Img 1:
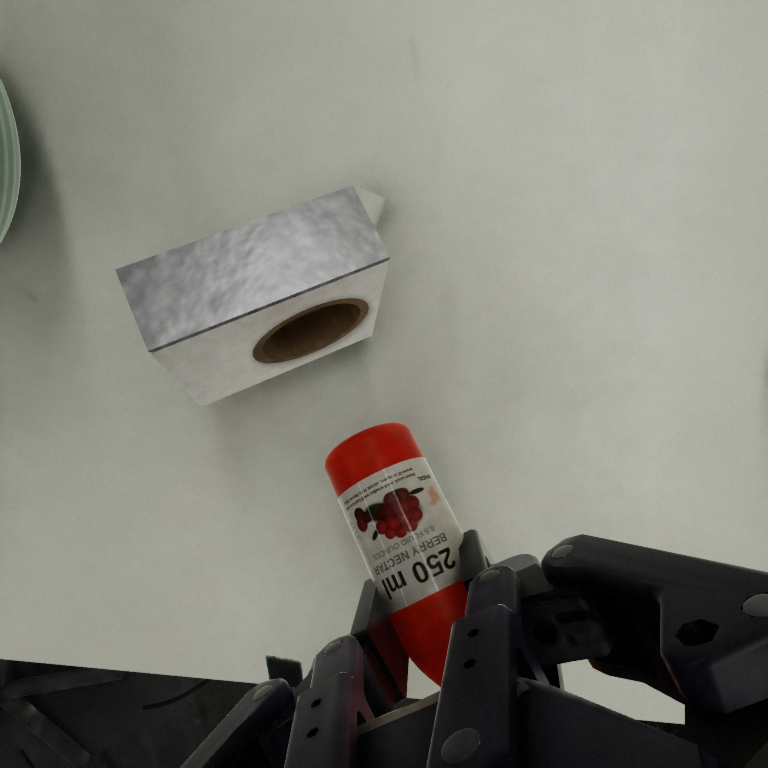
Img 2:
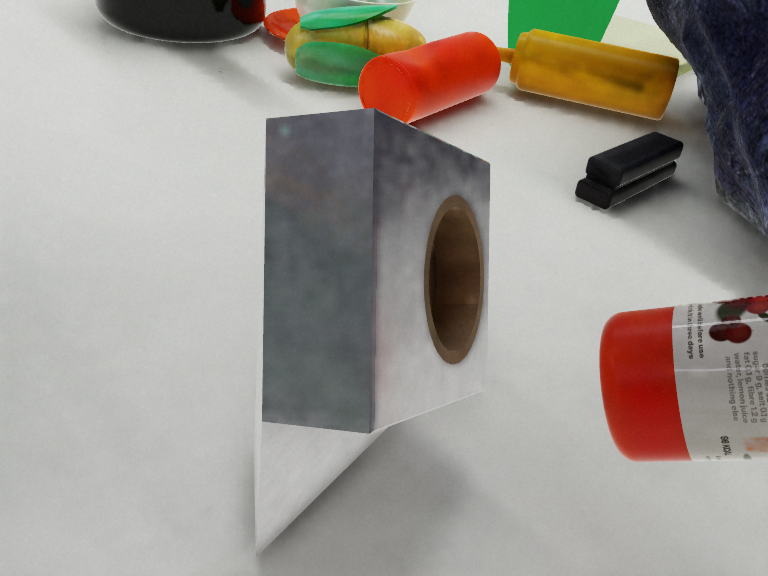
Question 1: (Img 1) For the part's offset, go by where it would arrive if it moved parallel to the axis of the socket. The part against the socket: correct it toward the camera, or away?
toward the camera
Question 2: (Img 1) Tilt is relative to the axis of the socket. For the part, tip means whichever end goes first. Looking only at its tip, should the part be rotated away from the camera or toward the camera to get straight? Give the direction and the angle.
Toward the camera, 9°
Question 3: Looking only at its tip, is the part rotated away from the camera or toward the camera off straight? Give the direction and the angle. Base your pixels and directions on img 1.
Away from the camera, 9°
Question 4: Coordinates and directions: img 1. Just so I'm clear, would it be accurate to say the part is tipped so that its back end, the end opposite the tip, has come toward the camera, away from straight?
Yes
